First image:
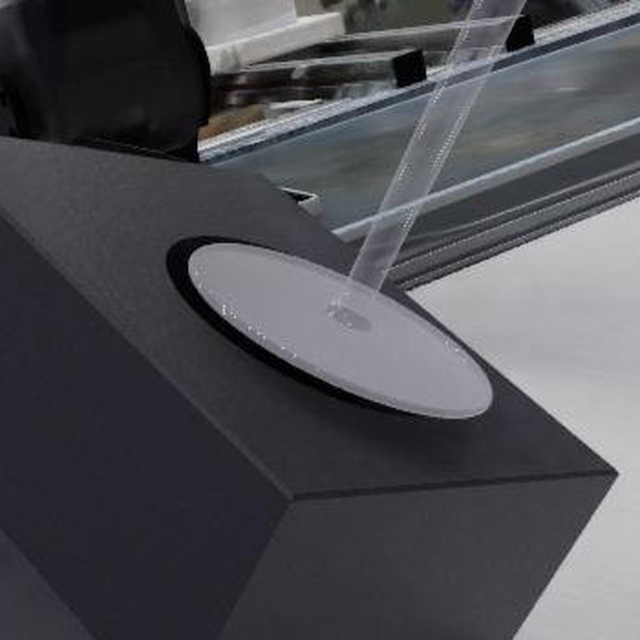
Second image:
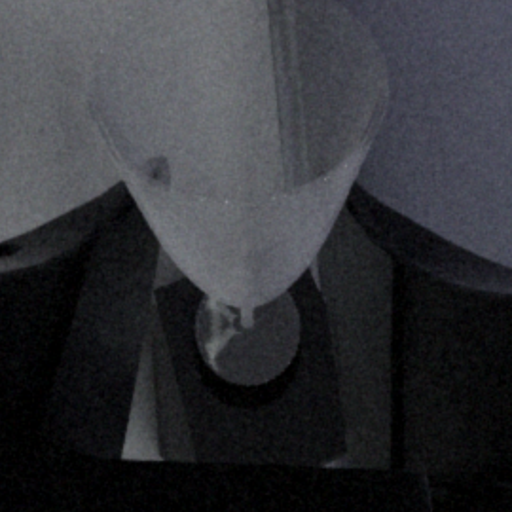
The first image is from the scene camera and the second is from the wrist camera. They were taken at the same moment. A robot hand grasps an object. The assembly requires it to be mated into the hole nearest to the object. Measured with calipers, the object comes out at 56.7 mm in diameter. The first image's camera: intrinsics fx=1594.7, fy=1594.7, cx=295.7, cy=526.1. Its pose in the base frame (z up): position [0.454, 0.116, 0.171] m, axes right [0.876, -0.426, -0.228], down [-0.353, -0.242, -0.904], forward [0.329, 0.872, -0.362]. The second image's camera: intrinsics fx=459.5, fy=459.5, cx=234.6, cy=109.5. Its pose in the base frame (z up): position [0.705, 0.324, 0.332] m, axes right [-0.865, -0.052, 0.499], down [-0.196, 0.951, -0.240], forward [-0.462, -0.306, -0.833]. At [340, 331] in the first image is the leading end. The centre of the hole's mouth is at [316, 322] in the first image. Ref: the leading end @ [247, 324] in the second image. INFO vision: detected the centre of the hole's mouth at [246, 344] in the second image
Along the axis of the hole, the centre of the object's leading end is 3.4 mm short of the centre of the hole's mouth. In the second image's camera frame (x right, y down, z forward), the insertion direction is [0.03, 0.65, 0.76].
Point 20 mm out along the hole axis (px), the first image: [367, 223]
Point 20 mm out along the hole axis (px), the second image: [246, 334]
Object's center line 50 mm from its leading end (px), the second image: [246, 299]
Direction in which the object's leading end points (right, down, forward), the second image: [0.03, 0.60, 0.80]
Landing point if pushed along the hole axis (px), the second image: [247, 326]
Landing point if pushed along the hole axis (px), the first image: [331, 348]
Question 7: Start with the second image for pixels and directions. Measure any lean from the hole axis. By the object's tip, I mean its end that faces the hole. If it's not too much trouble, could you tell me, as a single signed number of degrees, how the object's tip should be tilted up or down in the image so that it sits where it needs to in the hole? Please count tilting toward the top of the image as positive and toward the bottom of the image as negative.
-3°
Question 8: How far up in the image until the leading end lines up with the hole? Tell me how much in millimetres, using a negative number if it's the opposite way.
-9.0
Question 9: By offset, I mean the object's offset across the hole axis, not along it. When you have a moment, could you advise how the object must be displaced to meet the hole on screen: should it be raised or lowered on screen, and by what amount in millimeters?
Lowered, 9.0 mm
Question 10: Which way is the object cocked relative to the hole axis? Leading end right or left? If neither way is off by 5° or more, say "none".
none
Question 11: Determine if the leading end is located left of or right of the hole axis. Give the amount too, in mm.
Right, 0.6 mm
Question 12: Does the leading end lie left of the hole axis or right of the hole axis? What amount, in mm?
Right, 0.6 mm
